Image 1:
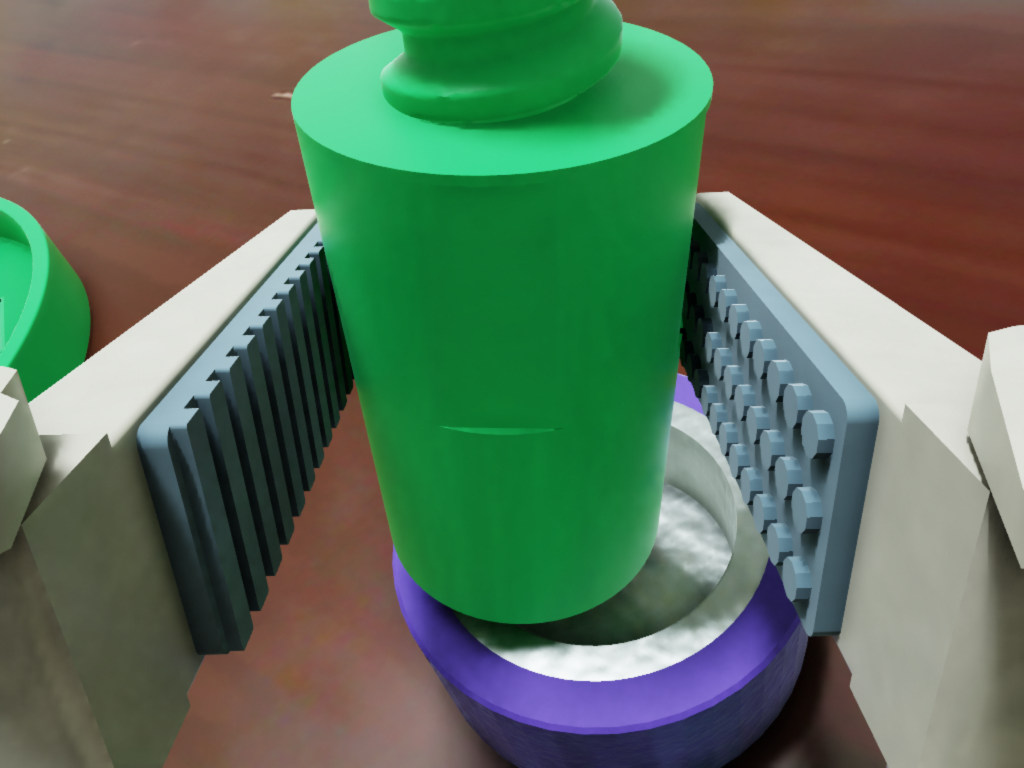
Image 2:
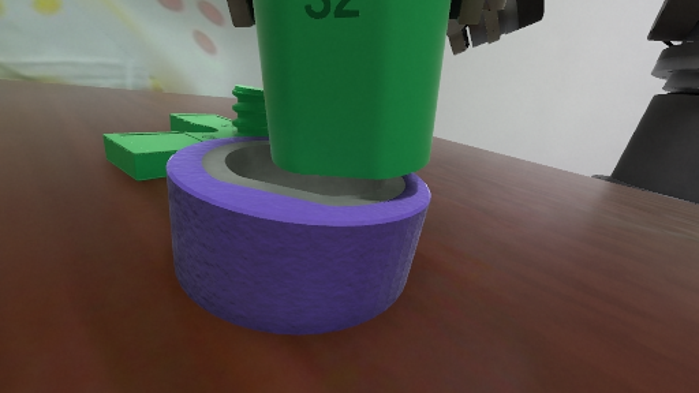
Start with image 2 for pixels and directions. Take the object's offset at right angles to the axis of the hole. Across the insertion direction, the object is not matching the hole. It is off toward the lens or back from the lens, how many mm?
Toward the lens, 1.1 mm.
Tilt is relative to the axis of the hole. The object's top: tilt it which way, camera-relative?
Away from the camera.
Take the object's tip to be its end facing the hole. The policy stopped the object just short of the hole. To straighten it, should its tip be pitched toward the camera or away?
Its tip should be pitched toward the camera.
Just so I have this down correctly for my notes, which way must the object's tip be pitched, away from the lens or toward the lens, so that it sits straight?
Toward
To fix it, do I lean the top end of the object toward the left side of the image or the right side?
Right side
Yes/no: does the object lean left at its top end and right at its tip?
yes
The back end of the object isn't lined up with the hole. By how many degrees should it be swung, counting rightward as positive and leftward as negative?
+9°
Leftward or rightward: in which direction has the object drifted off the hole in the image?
Rightward
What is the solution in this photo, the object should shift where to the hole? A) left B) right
A
